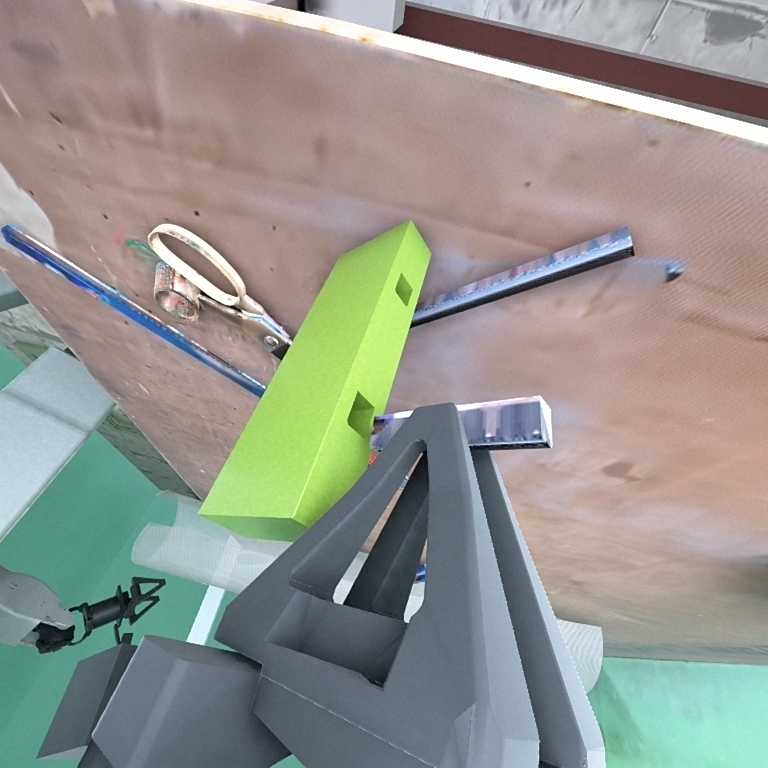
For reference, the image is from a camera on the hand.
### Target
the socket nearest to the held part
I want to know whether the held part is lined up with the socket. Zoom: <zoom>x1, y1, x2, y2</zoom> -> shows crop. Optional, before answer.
<zoom>310, 330, 530, 550</zoom>
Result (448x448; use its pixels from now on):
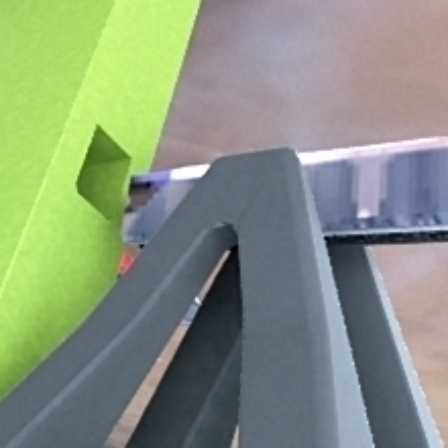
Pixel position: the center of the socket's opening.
[104, 172]
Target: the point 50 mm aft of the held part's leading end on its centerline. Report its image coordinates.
[427, 185]
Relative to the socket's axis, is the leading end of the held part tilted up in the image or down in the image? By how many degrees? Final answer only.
up, 1°
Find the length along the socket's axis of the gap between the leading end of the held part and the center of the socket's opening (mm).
8 mm
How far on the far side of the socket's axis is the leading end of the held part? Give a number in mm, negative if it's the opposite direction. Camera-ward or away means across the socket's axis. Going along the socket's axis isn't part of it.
-1
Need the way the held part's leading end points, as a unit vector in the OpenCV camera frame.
[-0.78, 0.17, 0.60]
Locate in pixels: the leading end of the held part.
[141, 215]
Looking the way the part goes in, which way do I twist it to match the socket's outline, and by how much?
Clockwise, 12°
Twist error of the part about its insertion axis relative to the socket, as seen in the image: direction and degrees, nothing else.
counterclockwise 12°
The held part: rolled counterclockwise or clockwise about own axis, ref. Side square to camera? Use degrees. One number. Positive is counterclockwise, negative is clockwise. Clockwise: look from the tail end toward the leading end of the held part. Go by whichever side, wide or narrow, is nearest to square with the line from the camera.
-24
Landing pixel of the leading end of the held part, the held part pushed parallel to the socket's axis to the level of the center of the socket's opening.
[108, 220]
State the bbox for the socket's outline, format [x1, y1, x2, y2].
[73, 123, 132, 223]
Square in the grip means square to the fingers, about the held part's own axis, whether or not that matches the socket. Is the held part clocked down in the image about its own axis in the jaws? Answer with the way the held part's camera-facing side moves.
yes
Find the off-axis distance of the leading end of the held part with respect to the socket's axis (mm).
9 mm
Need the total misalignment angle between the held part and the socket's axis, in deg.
2°
